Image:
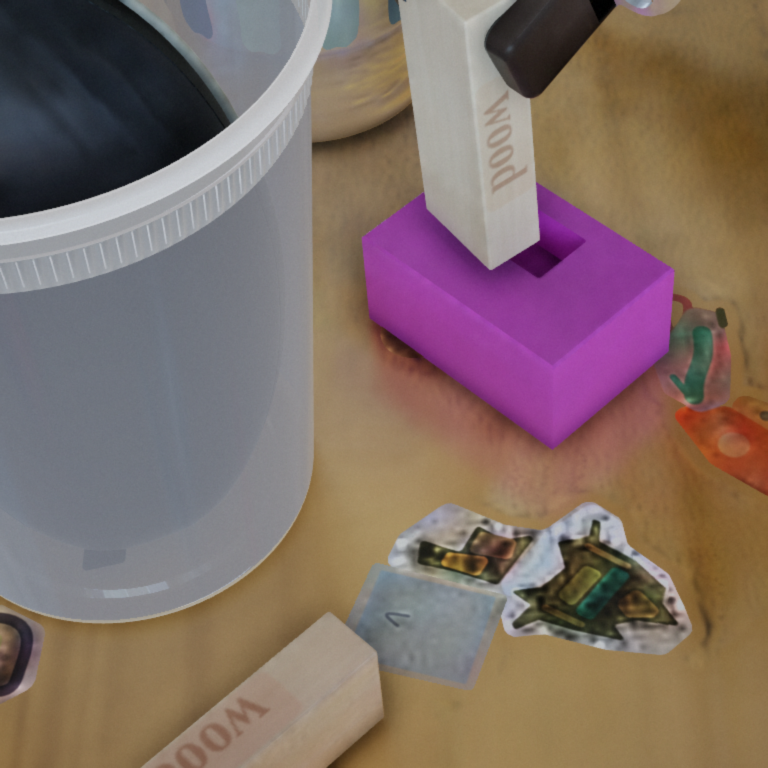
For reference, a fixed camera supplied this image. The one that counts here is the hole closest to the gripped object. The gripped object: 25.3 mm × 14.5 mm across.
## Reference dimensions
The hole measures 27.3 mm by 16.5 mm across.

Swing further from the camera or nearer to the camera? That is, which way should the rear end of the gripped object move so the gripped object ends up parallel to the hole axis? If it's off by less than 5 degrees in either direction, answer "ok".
ok
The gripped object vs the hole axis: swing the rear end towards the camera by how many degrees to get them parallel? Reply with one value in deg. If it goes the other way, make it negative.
-3
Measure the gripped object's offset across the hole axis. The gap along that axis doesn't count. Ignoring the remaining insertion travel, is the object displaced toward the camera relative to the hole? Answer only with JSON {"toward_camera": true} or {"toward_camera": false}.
{"toward_camera": true}
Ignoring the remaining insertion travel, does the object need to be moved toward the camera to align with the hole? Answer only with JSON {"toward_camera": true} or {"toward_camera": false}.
{"toward_camera": false}
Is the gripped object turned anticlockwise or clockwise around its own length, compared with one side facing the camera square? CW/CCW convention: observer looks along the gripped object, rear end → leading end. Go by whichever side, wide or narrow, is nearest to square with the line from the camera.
anticlockwise
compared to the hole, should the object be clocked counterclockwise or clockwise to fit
counterclockwise
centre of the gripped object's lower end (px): (482, 224)
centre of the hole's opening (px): (520, 231)
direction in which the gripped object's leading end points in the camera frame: [0.11, 0.60, 0.79]
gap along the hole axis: 6.9 mm
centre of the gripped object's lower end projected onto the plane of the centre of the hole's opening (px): (483, 245)
